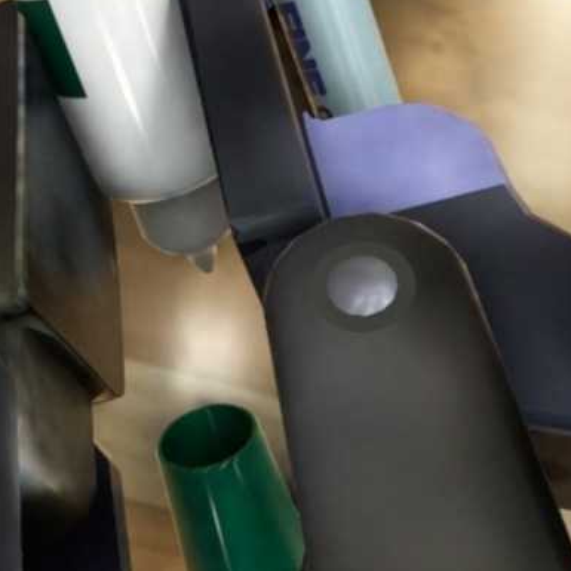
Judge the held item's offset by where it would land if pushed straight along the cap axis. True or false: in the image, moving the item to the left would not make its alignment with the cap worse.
True

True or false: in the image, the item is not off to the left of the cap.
True

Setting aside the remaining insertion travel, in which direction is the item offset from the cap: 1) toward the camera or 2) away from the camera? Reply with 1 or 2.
1

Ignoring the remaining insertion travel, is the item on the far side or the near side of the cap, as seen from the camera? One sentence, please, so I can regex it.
It is on the near side.

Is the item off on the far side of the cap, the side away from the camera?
No

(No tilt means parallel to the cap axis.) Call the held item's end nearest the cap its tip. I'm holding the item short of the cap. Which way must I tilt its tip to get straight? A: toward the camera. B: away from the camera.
A

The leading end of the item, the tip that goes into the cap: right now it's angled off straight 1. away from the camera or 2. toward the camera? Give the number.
1

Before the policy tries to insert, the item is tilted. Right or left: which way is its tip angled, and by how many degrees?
Right, 2.2 degrees
